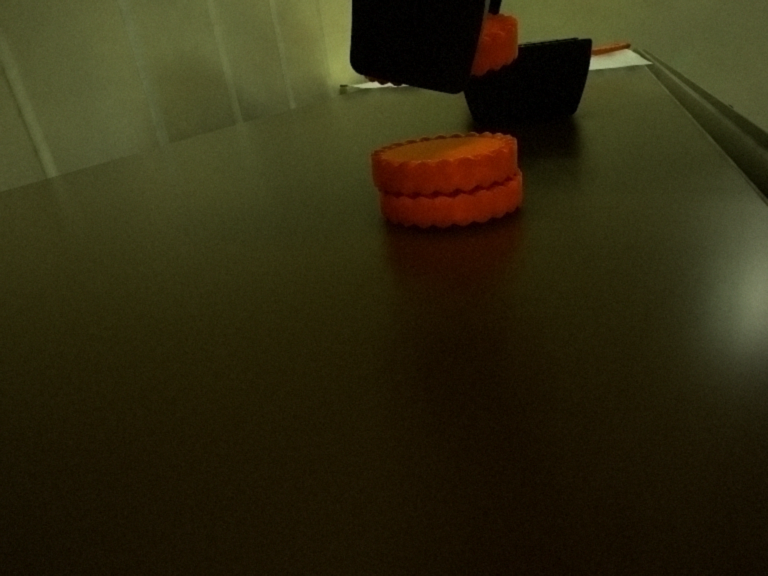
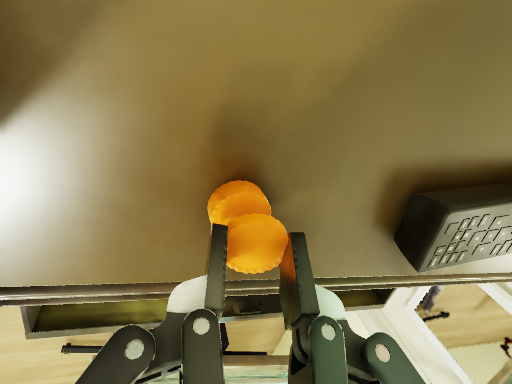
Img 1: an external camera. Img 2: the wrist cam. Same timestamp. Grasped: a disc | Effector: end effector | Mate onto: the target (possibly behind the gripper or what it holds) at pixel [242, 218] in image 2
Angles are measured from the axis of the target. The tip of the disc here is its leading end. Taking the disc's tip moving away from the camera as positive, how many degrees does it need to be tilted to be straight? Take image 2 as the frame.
-3°
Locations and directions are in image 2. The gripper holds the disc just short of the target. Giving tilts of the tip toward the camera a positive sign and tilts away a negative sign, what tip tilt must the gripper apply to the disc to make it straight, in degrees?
+3°
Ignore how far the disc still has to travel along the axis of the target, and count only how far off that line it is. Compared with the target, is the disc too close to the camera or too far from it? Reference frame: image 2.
Too far
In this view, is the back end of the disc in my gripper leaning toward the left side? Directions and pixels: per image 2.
Yes
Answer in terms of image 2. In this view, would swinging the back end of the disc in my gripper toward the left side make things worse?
Yes
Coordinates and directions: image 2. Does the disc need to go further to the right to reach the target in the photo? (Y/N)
N
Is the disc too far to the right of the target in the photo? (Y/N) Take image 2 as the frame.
Y
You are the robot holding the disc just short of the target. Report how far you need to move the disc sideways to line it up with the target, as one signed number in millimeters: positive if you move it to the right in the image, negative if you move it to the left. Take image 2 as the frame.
-1.5 mm
